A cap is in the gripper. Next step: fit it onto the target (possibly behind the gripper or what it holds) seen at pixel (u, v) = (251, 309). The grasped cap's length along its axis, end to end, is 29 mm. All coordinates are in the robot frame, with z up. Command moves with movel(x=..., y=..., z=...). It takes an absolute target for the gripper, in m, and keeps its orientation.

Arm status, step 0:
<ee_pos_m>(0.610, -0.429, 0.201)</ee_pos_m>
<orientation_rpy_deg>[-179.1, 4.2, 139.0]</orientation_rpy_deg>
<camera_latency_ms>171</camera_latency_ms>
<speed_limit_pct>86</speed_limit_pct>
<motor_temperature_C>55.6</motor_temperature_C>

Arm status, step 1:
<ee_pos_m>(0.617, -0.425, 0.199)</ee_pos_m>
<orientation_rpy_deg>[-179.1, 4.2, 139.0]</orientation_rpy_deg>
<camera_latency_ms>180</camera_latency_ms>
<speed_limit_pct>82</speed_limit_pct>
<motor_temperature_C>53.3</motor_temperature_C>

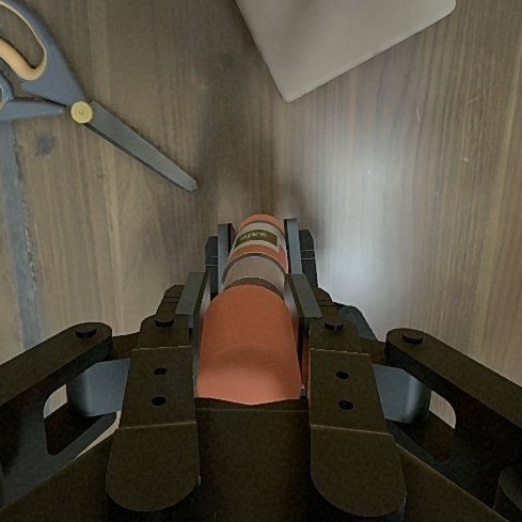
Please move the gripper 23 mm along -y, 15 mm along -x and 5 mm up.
movel(x=0.602, y=-0.448, z=0.204)
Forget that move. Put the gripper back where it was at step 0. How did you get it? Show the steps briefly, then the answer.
Now at (0.617, -0.425, 0.199)
Move by (-0.007, -0.004, 0.002)
x: 0.617 - 0.007 = 0.610
y: -0.425 - 0.004 = -0.429
z: 0.199 + 0.002 = 0.201
So: movel(x=0.610, y=-0.429, z=0.201)
